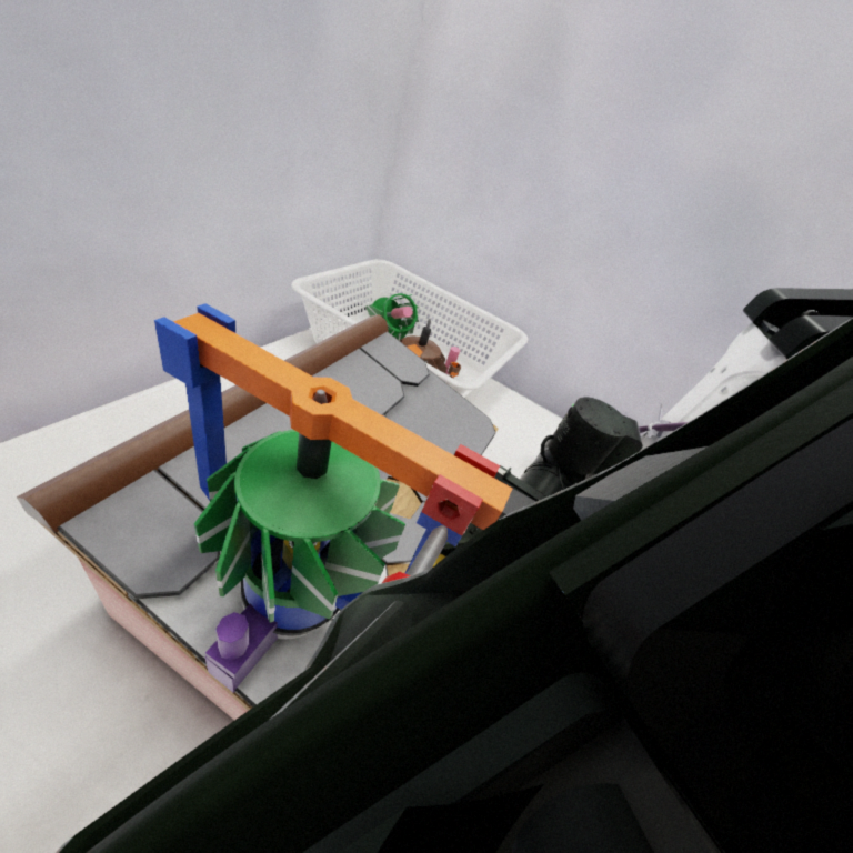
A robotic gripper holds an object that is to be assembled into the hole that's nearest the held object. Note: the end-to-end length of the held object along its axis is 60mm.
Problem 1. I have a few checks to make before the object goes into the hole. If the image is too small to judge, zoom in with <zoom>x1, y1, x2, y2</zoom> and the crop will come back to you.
<zoom>400, 480, 520, 600</zoom>
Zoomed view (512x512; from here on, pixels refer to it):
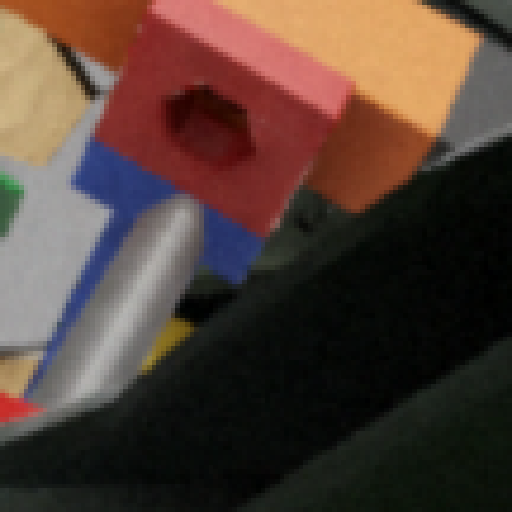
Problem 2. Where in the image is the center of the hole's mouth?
[207, 127]
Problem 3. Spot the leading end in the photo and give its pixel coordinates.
[185, 210]
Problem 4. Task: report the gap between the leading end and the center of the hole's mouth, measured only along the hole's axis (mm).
6.4
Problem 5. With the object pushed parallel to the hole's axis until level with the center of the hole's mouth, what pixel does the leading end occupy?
[215, 159]
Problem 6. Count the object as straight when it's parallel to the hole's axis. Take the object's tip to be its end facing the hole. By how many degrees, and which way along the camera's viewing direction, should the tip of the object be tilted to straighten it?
11° toward the camera
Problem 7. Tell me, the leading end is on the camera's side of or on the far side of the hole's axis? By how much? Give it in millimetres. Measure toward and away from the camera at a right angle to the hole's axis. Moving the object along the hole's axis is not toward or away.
3.0 mm to the far side
